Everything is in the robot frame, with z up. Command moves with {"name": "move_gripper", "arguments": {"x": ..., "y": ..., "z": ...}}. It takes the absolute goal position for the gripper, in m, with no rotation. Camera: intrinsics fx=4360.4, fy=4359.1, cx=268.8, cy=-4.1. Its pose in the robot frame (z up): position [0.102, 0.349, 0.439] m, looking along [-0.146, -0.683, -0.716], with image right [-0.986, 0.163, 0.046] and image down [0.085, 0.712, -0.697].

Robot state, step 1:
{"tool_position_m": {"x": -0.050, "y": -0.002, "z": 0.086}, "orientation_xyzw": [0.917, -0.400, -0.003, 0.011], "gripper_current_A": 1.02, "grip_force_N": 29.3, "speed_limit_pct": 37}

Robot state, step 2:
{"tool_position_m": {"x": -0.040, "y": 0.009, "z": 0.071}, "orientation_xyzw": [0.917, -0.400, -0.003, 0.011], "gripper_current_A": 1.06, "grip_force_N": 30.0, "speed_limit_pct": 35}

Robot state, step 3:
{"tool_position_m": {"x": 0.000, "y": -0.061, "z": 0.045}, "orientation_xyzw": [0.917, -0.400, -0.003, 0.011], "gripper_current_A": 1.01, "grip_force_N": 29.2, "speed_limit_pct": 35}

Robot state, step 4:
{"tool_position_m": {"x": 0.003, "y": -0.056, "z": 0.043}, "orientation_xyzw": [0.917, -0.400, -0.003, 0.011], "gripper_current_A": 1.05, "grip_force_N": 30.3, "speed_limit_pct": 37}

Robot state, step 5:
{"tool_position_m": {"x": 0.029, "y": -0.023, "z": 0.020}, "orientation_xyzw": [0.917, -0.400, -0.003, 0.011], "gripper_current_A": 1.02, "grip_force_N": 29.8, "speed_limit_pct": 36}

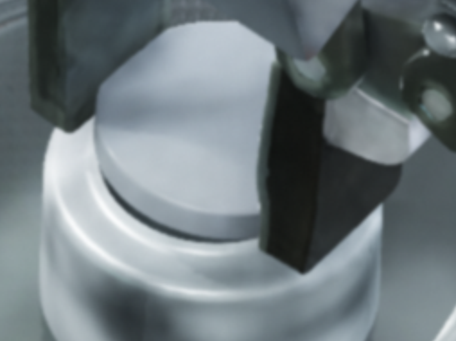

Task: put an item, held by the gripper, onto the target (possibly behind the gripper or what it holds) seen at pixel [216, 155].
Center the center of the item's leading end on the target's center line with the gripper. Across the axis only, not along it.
{"name": "move_gripper", "arguments": {"x": 0.030, "y": -0.026, "z": 0.020}}
